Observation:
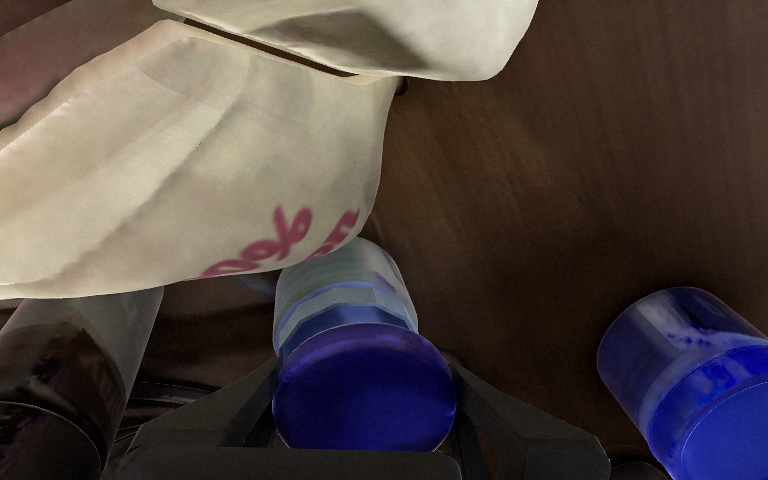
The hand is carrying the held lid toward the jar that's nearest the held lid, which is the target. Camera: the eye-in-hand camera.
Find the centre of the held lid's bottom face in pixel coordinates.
[366, 388]

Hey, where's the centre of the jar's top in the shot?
[351, 362]

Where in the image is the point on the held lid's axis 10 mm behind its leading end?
[366, 409]

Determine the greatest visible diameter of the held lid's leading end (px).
170

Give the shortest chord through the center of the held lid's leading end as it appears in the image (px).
130

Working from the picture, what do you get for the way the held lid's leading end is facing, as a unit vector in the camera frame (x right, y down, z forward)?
[-0.04, -0.44, 0.89]

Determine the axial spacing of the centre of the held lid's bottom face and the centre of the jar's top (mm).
16.4

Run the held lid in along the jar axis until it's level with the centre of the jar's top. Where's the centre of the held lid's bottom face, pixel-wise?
[360, 358]

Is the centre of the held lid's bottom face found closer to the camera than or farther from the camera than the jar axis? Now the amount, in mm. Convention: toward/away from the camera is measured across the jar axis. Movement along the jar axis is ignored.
1.1 mm closer

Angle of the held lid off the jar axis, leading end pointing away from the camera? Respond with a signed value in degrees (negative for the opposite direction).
2

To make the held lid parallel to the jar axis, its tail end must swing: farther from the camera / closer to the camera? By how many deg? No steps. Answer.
2° farther

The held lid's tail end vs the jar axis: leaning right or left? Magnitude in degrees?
6° left

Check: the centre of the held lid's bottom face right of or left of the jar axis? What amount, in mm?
3.6 mm right

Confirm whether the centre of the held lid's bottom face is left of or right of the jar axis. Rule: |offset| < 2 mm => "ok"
right
